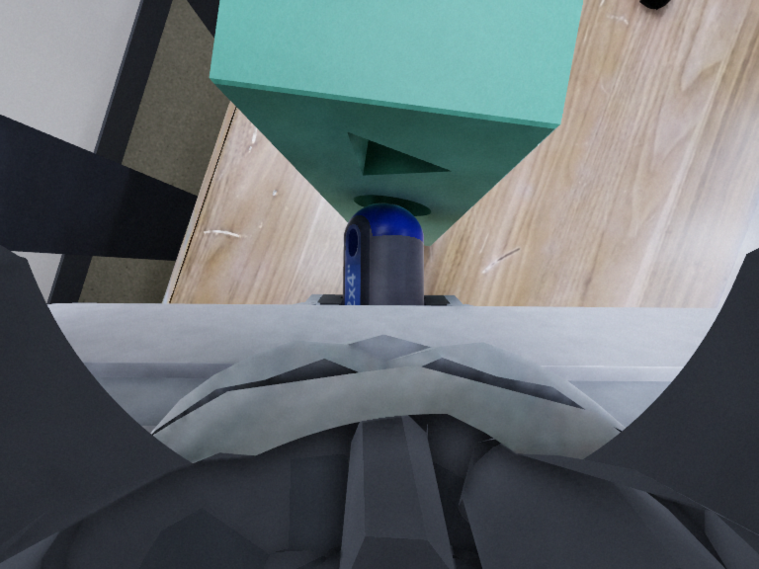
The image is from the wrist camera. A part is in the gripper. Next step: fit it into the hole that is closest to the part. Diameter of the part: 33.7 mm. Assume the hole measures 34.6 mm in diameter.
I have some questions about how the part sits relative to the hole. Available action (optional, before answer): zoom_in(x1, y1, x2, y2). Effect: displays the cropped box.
zoom_in(320, 160, 470, 310)
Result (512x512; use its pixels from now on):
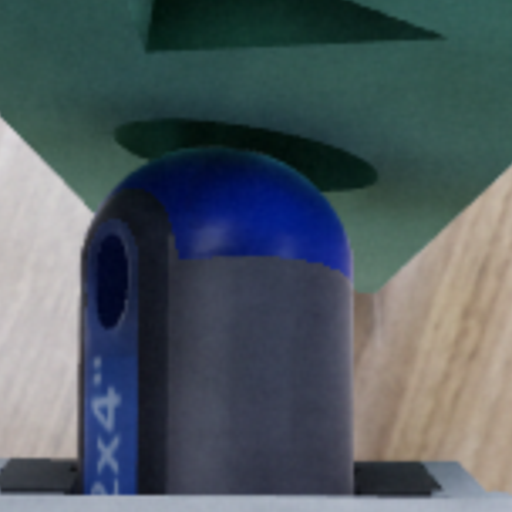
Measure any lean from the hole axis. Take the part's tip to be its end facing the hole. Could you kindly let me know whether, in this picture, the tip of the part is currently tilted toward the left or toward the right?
The tip is tilted toward the left.
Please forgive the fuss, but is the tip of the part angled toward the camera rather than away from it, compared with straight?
No
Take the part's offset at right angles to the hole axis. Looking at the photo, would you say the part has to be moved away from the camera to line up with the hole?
Yes
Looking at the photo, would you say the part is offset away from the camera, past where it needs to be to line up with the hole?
No
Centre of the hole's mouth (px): [245, 159]
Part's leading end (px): [217, 160]
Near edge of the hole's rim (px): [252, 126]
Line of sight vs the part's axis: 71 deg
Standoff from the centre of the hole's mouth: 2 mm
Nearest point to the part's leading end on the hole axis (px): [243, 171]
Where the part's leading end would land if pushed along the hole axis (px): [219, 147]
